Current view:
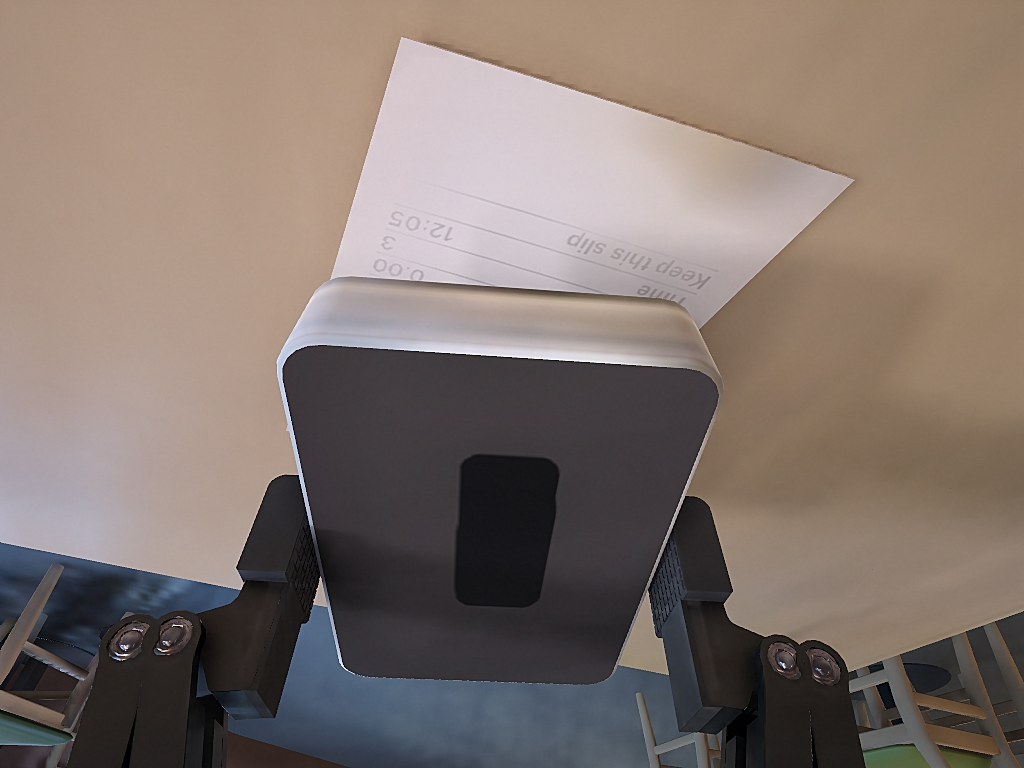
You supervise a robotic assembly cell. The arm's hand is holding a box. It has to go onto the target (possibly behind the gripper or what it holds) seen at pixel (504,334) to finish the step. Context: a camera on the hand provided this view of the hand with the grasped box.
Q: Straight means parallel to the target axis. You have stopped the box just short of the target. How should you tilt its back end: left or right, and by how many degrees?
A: Left, 2°

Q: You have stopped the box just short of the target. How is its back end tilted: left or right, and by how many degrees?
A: Right, 2°

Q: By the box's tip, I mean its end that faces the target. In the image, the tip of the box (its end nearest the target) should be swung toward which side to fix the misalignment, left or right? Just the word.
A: right

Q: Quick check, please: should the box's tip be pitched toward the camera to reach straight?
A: Yes

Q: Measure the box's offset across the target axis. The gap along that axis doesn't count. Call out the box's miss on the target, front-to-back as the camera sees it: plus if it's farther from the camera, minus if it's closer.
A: +6.0 mm

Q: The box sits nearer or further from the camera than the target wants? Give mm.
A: Further, 6.0 mm.

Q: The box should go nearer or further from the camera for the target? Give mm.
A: Nearer, 6.0 mm.
